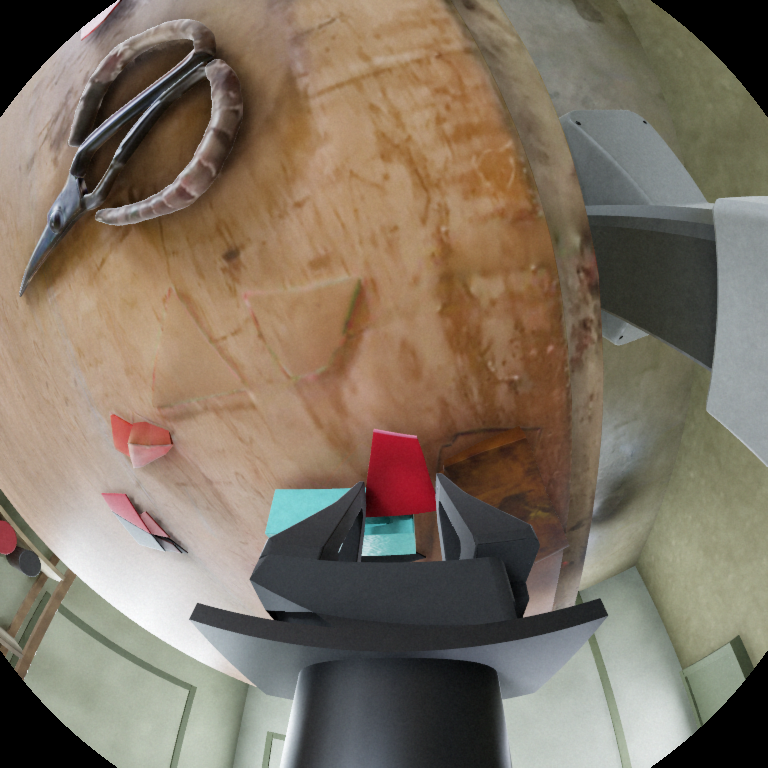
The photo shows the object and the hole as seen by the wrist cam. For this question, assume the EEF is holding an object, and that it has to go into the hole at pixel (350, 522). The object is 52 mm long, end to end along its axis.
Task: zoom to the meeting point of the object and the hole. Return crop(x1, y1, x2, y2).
crop(260, 310, 600, 650)
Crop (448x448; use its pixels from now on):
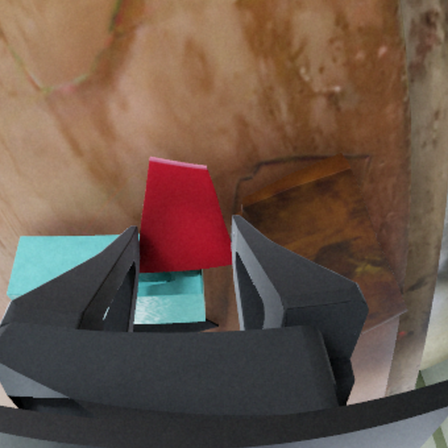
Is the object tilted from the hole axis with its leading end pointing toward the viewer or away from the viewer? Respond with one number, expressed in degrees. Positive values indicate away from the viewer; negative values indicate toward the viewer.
-21
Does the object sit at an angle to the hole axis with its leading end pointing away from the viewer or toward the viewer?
Toward
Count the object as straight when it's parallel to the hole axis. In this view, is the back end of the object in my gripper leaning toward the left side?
No
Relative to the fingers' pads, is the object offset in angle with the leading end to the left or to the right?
Right
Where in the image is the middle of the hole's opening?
(119, 280)
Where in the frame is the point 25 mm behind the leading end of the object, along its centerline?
(181, 219)
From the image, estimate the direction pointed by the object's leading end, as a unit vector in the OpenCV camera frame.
[0.11, 0.95, 0.28]
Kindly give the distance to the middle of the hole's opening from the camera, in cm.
18.4 cm
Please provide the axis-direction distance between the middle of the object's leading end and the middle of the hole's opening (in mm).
4.4
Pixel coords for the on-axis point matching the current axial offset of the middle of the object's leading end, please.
(116, 275)
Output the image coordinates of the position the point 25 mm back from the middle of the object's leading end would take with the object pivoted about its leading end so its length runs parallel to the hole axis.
(181, 237)
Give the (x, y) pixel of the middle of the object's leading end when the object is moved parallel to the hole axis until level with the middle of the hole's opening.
(187, 274)
